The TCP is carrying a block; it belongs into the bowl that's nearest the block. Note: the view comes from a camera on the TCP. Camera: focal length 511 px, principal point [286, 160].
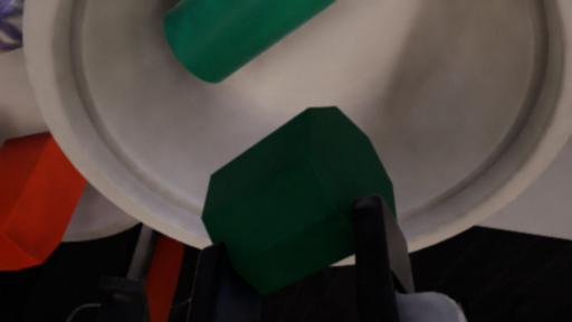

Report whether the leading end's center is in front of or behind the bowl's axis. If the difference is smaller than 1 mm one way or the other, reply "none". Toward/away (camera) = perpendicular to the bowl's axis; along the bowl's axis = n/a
Behind

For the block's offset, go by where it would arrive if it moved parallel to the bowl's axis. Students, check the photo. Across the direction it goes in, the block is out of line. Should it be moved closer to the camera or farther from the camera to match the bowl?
Closer

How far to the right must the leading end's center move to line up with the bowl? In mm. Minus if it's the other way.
-0.4

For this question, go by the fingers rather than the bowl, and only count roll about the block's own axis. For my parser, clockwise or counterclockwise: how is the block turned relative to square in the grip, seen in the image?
counterclockwise

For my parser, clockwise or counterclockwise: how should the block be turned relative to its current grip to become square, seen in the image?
clockwise

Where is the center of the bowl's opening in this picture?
[302, 120]

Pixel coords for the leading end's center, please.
[302, 152]

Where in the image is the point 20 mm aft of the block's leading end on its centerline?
[300, 202]

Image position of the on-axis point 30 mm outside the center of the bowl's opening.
[298, 200]

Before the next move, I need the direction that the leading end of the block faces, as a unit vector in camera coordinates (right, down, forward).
[0.05, -0.71, 0.71]

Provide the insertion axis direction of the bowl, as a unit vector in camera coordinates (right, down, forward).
[0.05, -0.72, 0.69]

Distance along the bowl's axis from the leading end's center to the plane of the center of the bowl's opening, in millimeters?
0.9 mm

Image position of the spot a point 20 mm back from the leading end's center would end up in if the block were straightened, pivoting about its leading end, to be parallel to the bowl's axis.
[300, 203]

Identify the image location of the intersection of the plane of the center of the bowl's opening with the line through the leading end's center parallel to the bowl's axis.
[302, 150]
